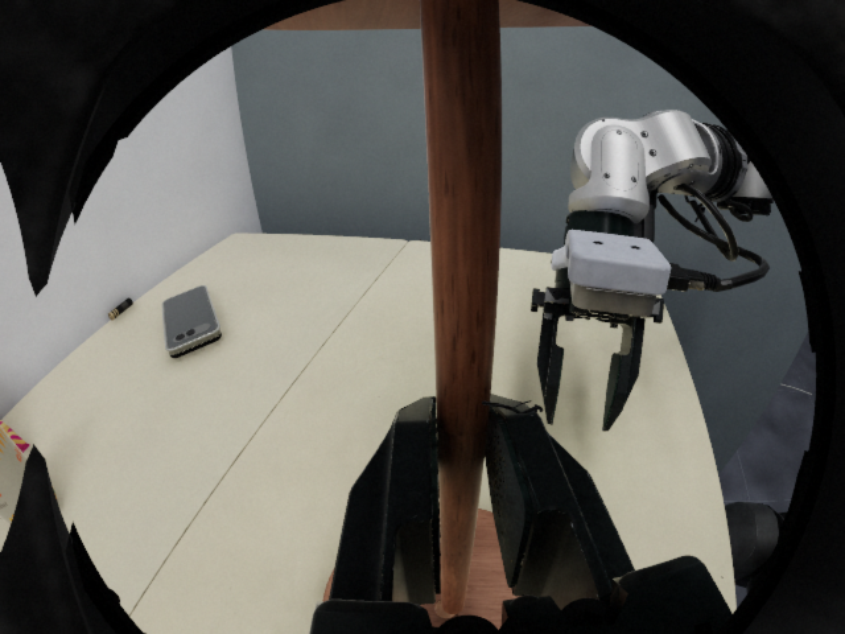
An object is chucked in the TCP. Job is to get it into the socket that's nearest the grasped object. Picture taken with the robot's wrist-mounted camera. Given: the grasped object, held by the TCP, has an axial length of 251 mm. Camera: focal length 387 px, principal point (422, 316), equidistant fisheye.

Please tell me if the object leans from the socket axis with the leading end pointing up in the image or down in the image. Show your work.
Leading end at (453, 604)
50 mm back along its center line: (455, 574)
If it were straight, that would be at (455, 579)
The difference has a component of 4.9 px up in the image
At about 2.09 px/mm, that's 4.9 / 2.09 = 2.3 mm
Its top leans asin(2.3 / 50) = 3° that way, so its leading end points down in the image
Answer: down

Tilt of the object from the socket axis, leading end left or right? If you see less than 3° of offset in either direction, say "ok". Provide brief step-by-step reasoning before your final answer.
Leading end at (453, 604)
50 mm back along its center line: (455, 574)
If it were straight, that would be at (455, 579)
The difference has a component of 0.3 px right
At about 2.36 px/mm, that's 0.3 / 2.36 = 0.1 mm
Its top leans asin(0.1 / 50) = 0° that way
Answer: ok

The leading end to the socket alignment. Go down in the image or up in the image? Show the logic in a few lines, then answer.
Leading end at (453, 604), socket at (446, 608)
Gap along the axis ≈ 16.4 mm
Pushed straight in, it lands at (452, 610)
Its miss has a component of 3.0 px down in the image
Scale that way ≈ 1.57 px/mm
Offset = 3.0 / 1.57 = 1.9 mm
Answer: up

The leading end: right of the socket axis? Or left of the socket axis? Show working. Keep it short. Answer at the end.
Leading end at (453, 604), socket at (446, 608)
Gap along the axis ≈ 16.4 mm
Pushed straight in, it lands at (452, 610)
Its miss has a component of 6.0 px right
Scale that way ≈ 1.77 px/mm
Offset = 6.0 / 1.77 = 3.4 mm
Answer: right

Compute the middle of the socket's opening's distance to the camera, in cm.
24.1 cm

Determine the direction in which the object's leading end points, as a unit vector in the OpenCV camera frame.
[0.05, 0.85, 0.52]
